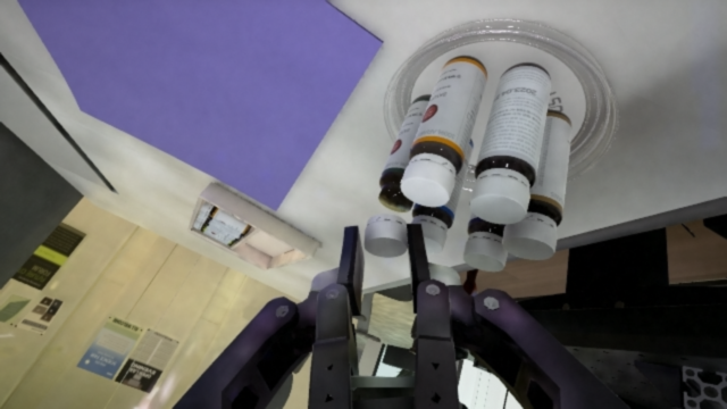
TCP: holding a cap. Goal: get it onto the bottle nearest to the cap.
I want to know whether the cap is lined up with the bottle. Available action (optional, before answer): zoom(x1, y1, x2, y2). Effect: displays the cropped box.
zoom(320, 160, 440, 280)
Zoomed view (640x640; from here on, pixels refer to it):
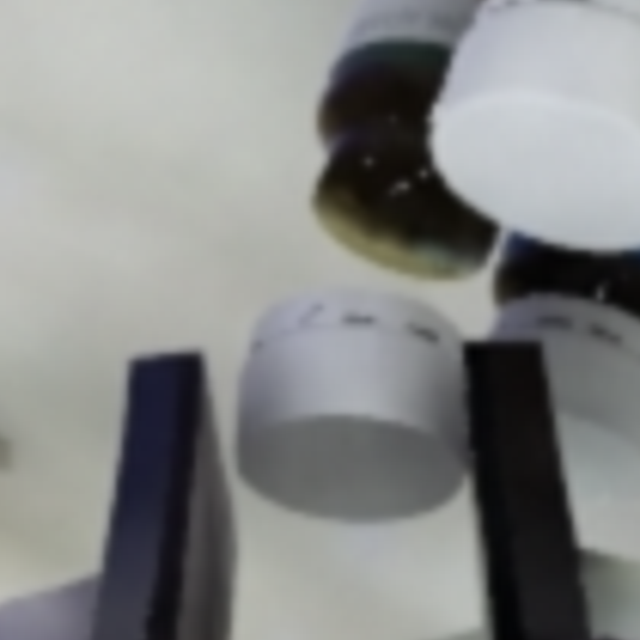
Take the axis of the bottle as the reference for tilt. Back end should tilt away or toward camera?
away
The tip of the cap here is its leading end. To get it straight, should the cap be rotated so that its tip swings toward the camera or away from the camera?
Toward the camera
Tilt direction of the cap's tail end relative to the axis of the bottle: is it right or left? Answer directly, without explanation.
Right
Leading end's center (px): (357, 347)
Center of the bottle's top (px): (400, 228)
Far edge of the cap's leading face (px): (341, 399)
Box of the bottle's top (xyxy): [312, 173, 491, 279]
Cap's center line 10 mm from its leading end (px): (351, 439)
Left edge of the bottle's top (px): (311, 195)
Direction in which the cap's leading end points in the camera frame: [0.10, -0.82, 0.57]
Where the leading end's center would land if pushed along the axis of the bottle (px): (396, 243)
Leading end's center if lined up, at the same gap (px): (360, 333)
